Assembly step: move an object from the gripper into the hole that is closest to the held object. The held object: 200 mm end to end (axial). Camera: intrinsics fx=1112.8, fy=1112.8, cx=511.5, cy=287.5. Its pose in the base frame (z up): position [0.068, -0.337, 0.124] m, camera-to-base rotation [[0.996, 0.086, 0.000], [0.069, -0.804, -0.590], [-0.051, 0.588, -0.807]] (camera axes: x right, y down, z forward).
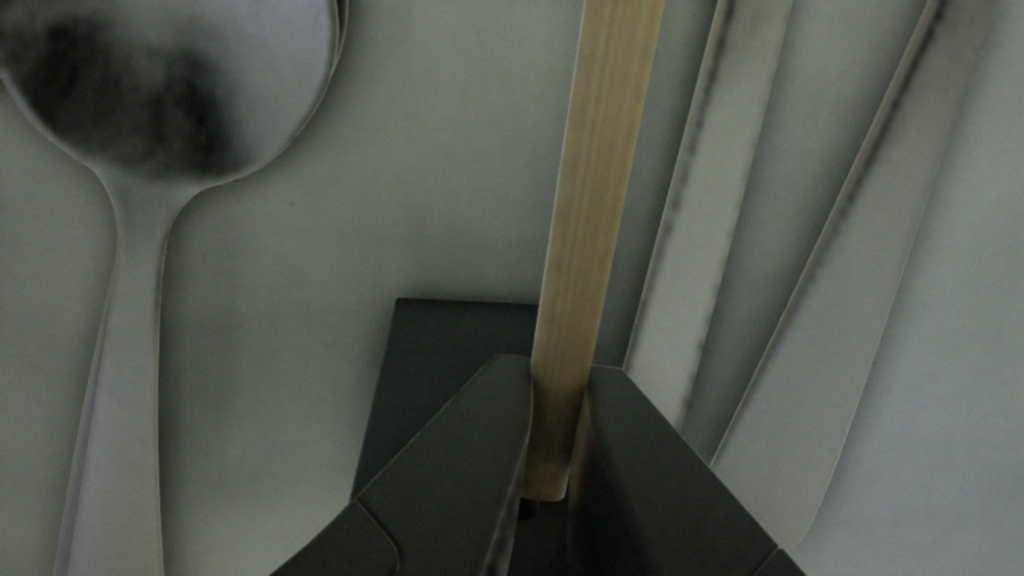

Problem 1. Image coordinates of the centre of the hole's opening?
[503, 493]
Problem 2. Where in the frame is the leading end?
[539, 483]
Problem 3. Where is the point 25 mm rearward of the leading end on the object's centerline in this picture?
[567, 324]
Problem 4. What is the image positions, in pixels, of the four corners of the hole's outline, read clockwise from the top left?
[471, 466], [540, 470], [537, 522], [465, 518]
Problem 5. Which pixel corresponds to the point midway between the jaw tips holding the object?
[561, 386]
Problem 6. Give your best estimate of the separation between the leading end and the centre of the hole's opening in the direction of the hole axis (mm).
2.1
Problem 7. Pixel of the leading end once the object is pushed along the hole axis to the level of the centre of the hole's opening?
[538, 496]
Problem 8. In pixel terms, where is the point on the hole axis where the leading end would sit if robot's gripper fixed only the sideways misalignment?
[504, 480]
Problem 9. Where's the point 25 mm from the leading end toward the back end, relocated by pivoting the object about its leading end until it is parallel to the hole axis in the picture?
[548, 303]
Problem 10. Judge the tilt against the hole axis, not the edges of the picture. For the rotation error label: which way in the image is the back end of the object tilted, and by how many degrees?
Right, 4°
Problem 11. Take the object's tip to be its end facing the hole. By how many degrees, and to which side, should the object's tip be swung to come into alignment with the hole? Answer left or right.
4 degrees, right
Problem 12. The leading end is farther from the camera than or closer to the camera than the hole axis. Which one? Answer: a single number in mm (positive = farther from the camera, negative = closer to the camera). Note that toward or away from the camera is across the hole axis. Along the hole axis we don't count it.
-0.2
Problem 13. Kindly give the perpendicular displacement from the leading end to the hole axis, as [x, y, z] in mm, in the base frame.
[-4.0, -0.2, -0.2]
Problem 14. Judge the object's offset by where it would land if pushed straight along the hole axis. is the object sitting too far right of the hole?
yes
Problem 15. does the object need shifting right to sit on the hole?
no
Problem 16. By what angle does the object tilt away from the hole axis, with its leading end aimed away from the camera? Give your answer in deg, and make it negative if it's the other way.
+7
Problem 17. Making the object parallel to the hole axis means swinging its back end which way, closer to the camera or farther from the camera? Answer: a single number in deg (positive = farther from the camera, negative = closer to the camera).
+7
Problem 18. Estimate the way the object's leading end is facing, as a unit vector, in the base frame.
[-0.03, -0.99, -0.11]
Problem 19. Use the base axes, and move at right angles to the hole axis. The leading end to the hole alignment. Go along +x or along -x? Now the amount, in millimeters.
4.0 mm -x
